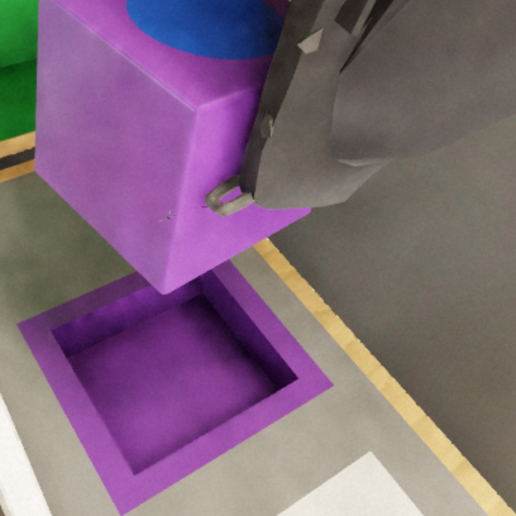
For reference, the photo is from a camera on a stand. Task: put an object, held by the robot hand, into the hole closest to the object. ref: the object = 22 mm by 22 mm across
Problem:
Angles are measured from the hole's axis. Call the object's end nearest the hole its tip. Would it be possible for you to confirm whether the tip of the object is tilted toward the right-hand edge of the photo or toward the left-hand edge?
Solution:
It is tilted toward the left-hand edge.
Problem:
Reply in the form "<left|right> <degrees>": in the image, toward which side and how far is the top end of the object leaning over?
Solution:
right 8
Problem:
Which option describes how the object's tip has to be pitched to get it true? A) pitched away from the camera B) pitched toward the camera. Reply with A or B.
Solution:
A
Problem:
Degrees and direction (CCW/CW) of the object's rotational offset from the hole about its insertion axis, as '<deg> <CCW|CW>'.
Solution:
11 CCW
